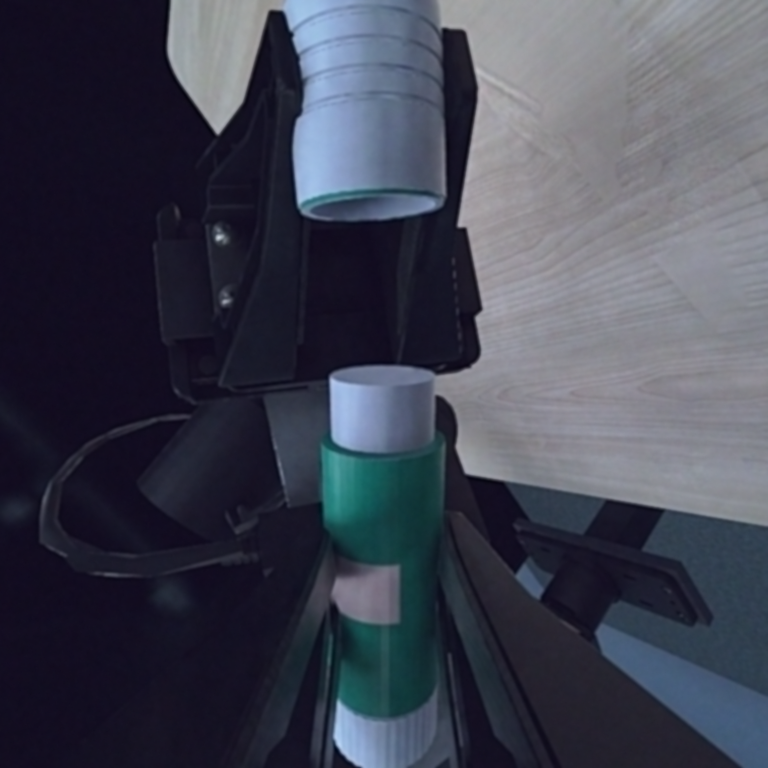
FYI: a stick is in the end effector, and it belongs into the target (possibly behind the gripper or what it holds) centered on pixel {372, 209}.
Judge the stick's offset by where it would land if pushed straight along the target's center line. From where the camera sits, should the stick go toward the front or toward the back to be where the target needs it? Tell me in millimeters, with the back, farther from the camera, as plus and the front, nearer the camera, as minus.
-3.4 mm

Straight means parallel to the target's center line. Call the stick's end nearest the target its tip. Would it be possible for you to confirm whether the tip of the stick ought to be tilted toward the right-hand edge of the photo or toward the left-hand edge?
It ought to be tilted toward the left-hand edge.
